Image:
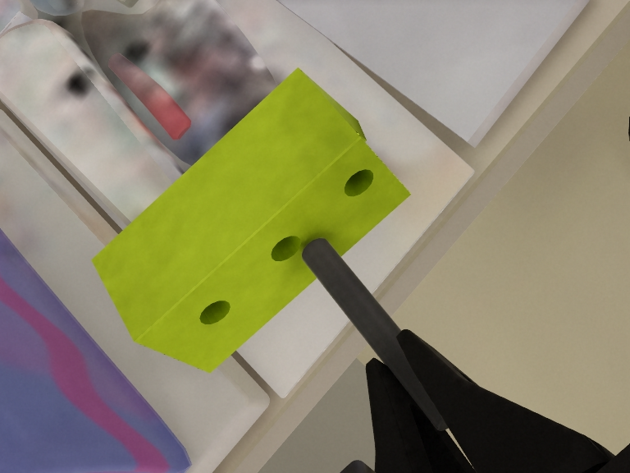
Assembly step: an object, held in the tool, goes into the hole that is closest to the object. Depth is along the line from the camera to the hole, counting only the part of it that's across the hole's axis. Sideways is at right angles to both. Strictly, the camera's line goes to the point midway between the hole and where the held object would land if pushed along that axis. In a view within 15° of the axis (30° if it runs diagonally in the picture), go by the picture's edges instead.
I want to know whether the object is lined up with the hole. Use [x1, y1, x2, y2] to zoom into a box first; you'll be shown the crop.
[260, 200, 400, 340]
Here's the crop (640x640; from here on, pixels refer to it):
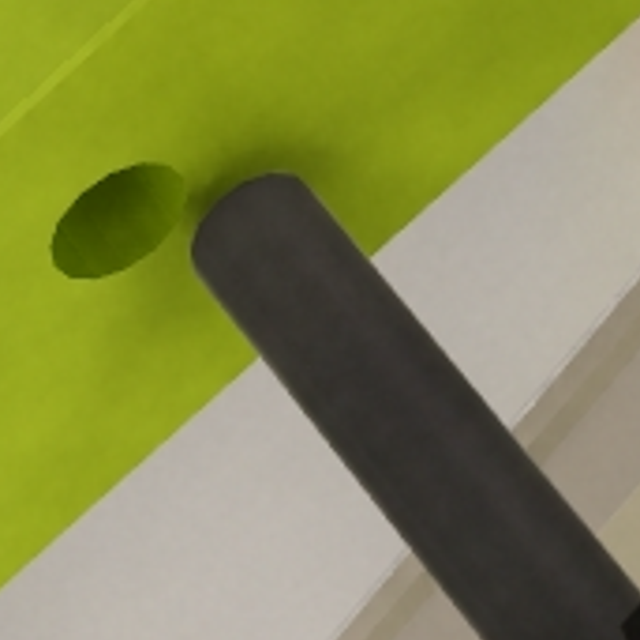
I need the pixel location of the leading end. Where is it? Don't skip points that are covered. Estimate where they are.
(244, 220)
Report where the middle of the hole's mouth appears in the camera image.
(118, 221)
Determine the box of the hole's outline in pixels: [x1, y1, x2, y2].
[51, 163, 185, 279]
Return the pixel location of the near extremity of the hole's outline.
(91, 185)
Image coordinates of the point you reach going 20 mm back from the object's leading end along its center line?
(418, 437)
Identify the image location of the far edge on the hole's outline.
(145, 257)
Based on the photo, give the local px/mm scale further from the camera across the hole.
9.1
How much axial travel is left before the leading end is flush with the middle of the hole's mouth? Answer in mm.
3 mm
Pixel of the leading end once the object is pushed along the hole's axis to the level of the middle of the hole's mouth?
(222, 190)
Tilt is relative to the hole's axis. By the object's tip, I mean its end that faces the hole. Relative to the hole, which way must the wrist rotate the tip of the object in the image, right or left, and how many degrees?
Right, 2 degrees
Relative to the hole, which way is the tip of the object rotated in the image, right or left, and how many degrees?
Left, 2 degrees
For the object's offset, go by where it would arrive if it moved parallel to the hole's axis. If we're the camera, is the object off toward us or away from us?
away from us
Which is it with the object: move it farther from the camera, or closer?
Move it closer to the camera, 4 mm.
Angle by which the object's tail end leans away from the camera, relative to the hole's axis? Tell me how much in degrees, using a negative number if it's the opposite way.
1
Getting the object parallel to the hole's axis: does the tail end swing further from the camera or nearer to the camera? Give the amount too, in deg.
1 degree nearer
